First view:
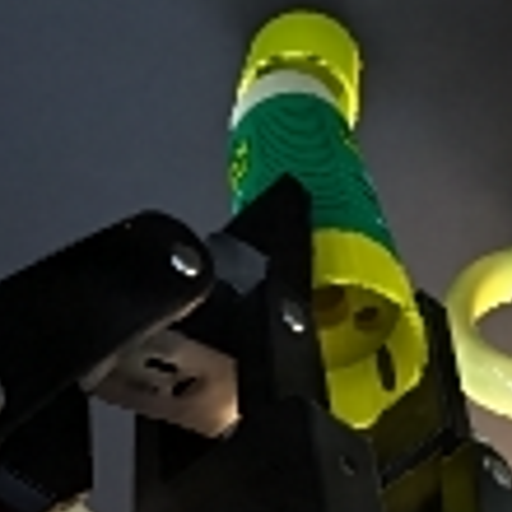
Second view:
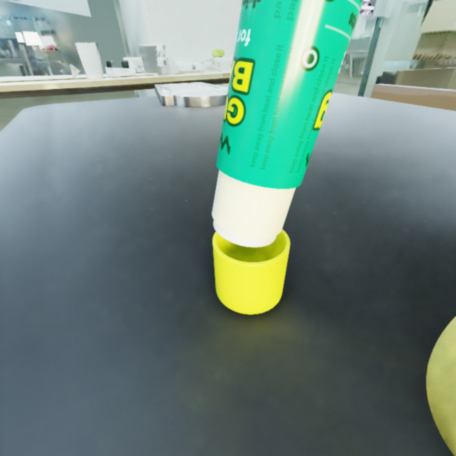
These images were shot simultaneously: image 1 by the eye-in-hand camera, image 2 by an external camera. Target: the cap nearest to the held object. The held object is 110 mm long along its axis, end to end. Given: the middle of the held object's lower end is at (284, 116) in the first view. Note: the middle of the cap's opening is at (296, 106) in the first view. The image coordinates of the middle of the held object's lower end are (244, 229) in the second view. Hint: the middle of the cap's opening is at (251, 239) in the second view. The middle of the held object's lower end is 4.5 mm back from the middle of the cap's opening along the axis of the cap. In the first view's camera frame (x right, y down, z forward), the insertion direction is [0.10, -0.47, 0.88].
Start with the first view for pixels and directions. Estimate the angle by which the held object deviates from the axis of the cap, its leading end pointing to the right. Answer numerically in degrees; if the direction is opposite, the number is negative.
-9

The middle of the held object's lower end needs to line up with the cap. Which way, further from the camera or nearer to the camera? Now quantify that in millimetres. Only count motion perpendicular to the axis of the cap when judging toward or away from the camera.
1.0 mm nearer

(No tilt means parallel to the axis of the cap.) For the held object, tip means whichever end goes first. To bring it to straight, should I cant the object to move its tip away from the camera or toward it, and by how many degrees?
Tip toward the camera, 8°

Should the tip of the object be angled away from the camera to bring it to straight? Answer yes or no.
no
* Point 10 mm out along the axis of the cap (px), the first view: (292, 124)
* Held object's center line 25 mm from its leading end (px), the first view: (292, 154)
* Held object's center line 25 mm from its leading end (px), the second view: (259, 167)
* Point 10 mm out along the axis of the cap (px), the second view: (252, 217)
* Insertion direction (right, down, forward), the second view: [0.01, 0.82, 0.57]
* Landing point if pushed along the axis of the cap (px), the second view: (244, 239)
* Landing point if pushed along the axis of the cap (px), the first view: (285, 108)
